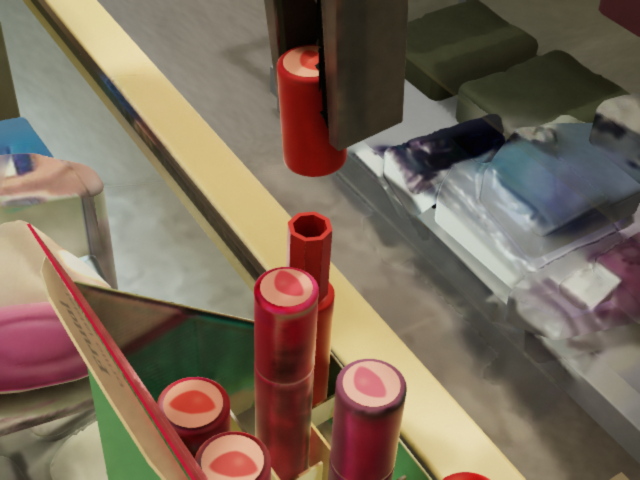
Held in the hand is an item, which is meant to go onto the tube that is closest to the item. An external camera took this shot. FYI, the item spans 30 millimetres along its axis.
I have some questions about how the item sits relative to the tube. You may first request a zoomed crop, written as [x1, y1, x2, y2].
[150, 0, 470, 320]
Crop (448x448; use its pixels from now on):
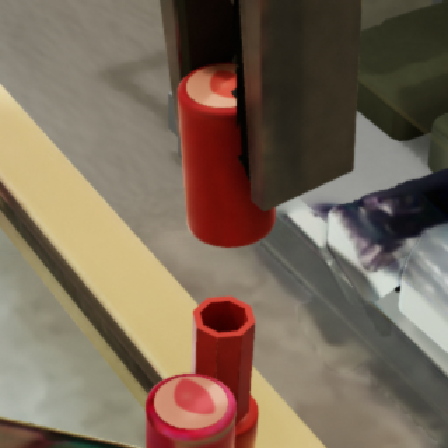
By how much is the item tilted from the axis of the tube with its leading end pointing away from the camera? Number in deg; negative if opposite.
0.7
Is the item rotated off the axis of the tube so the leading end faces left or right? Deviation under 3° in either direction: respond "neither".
Right
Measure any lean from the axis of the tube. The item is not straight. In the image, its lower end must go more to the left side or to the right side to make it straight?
left
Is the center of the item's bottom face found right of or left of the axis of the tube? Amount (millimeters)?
Right, 1 mm
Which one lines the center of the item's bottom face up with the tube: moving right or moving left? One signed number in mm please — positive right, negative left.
-1
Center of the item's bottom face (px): (231, 220)
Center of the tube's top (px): (224, 316)
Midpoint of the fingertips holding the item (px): (263, 147)
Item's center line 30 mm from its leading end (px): (225, 86)
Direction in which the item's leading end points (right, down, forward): [0.03, 0.73, 0.69]
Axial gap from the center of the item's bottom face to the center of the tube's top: 25 mm
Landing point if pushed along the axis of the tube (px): (226, 317)
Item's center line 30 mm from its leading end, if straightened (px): (237, 85)
